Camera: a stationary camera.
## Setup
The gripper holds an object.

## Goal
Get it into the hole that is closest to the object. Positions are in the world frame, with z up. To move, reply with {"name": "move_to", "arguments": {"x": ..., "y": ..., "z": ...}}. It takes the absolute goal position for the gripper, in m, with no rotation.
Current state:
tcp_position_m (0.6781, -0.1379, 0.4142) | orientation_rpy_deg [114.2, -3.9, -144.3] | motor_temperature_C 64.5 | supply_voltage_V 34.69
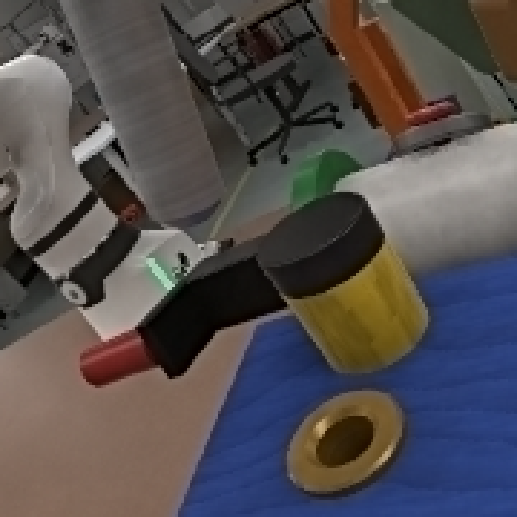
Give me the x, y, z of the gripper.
(0.6781, -0.1379, 0.4142)
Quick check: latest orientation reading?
[114.2, -3.9, -144.3]
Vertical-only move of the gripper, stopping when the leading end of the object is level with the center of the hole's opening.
{"name": "move_to", "arguments": {"x": 0.6781, "y": -0.1379, "z": 0.3801}}
